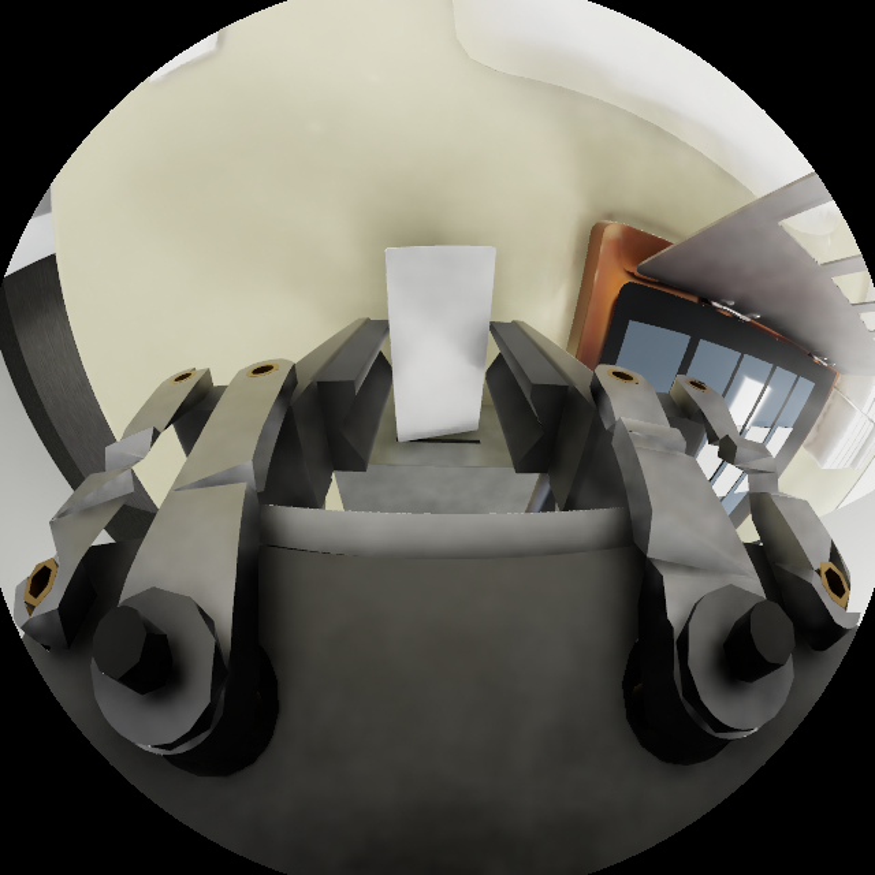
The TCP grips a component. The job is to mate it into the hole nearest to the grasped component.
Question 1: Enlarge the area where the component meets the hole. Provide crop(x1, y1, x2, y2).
crop(300, 210, 570, 480)
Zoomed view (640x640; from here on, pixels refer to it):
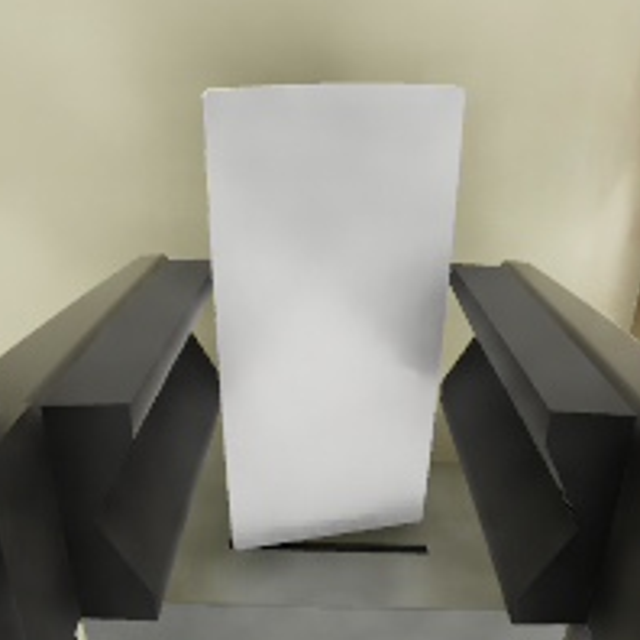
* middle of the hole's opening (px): (328, 547)
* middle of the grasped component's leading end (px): (329, 533)
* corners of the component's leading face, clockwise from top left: (233, 546), (419, 517), (421, 520), (234, 550)
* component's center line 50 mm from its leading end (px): (335, 258)
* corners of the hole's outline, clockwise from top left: (228, 540), (427, 545), (428, 554), (227, 548)
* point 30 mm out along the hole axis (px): (336, 395)
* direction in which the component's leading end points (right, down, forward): [-0.01, 0.75, 0.66]
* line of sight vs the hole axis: 50 degrees
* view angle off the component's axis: 49 degrees
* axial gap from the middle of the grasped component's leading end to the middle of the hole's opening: 1.9 mm
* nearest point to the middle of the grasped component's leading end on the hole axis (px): (328, 538)
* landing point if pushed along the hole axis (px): (329, 541)

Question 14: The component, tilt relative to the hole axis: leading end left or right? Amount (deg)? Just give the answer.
right, 1 degree

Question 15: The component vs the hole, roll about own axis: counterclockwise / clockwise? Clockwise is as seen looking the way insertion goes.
counterclockwise

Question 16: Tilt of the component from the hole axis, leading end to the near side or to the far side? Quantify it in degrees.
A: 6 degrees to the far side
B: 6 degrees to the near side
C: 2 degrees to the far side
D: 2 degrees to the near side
C

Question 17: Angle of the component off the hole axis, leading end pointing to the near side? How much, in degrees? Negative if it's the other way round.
-2

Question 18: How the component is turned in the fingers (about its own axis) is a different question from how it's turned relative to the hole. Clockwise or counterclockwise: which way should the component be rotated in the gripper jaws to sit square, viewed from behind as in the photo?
Clockwise

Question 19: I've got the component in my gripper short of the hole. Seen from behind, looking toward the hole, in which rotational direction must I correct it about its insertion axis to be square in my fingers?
Clockwise

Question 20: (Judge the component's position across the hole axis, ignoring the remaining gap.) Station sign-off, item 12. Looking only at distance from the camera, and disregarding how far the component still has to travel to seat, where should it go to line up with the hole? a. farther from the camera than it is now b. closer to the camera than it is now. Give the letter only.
b

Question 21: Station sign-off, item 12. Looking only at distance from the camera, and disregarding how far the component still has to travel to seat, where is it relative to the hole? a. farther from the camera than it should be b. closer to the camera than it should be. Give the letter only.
a
